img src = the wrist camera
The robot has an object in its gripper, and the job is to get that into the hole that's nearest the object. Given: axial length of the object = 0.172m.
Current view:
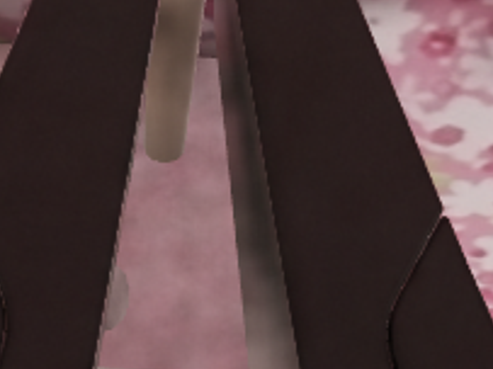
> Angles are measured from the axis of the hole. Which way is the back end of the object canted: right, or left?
It's canted left.

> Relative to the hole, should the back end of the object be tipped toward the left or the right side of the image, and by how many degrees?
Toward the right side, 3 degrees

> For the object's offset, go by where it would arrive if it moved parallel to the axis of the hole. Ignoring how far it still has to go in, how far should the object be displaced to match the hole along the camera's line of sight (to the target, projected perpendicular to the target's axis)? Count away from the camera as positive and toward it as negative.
-7.6 mm

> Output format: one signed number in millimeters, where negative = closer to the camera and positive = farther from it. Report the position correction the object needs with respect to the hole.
-7.6
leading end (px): x=163, y=147
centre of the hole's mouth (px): x=90, y=294
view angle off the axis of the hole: 24°
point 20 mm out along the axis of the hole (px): x=102, y=212
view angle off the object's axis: 30°
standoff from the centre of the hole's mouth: 22.4 mm
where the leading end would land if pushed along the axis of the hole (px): x=144, y=242
